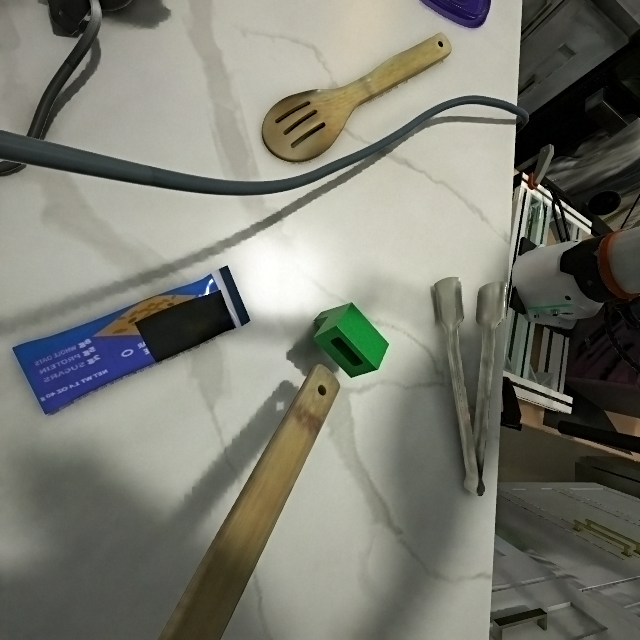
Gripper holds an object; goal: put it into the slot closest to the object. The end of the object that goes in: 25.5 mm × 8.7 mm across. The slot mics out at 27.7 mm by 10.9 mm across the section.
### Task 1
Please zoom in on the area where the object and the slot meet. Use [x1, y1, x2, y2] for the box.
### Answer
[180, 260, 420, 500]
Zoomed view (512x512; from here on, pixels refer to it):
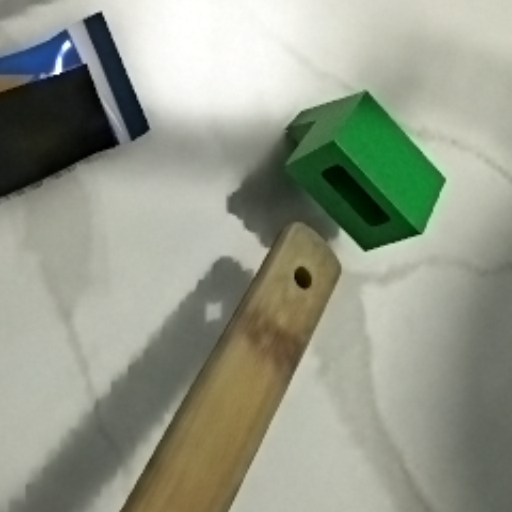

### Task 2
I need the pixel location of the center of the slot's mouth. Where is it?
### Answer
[355, 196]

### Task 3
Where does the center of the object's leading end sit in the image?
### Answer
[315, 240]

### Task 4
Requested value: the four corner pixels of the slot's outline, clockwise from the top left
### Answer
[318, 172], [338, 162], [392, 220], [371, 228]

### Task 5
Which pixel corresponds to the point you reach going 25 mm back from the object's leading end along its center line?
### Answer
[287, 294]

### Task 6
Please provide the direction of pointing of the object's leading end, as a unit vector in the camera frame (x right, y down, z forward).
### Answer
[0.38, -0.55, 0.74]

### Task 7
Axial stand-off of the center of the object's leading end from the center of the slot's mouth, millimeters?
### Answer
11 mm

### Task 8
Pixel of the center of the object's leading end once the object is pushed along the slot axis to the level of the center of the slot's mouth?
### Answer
[328, 218]

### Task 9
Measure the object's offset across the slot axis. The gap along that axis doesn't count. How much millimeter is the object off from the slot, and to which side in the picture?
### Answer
4 mm to the left

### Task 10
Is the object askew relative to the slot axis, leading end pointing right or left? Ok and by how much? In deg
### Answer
2° left

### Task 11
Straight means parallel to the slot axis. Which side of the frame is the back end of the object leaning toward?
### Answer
Right

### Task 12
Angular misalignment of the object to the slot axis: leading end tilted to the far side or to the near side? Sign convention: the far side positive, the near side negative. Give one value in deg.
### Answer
+6

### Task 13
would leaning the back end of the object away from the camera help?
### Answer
yes

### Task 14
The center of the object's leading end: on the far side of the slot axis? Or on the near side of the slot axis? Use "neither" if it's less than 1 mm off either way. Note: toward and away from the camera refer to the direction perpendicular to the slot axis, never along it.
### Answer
far side
